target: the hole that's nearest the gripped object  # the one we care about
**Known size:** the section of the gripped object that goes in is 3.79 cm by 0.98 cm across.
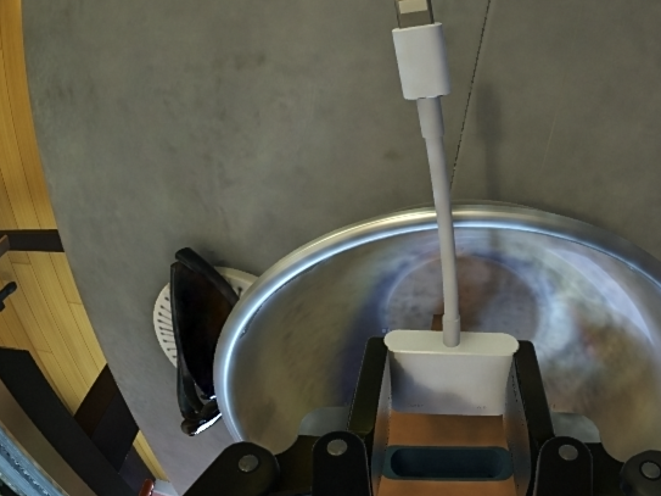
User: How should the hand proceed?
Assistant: Move the gripped object 4.9 mm toward the viewer. Then push it straight in.
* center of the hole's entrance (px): [446, 463]
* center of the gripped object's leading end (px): [448, 405]
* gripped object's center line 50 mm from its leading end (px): [455, 276]
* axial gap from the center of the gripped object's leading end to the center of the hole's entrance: 27.4 mm
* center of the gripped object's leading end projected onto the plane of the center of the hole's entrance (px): [446, 451]
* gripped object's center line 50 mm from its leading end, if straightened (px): [452, 273]
